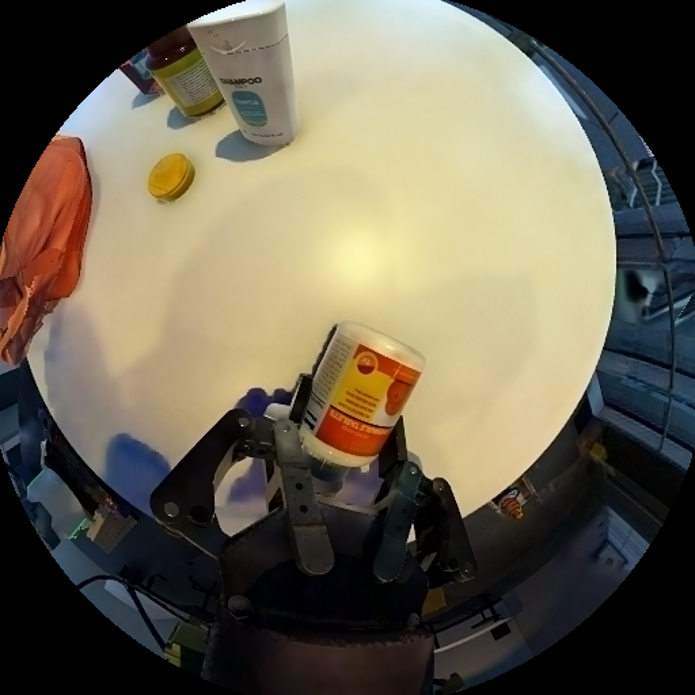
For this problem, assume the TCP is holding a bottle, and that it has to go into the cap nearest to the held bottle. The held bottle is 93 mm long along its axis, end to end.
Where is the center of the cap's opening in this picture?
(317, 475)

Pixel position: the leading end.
(321, 465)

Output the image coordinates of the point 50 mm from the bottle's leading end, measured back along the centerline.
(354, 401)

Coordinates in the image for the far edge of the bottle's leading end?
(325, 454)

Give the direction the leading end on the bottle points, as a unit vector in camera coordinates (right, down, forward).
[-0.43, 0.90, 0.06]

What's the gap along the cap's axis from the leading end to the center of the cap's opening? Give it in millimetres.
18.1 mm

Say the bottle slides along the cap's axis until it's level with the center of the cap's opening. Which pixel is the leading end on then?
(314, 483)

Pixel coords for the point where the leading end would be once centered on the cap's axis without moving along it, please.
(324, 457)

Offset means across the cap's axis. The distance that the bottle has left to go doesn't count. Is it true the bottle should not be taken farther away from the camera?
No

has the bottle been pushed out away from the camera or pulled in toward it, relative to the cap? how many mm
pulled in toward the camera, 9.7 mm

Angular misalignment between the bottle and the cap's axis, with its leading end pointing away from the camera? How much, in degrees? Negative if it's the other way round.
-6

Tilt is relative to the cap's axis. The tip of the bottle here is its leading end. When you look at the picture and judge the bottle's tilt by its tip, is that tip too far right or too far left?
The tip is too far left.
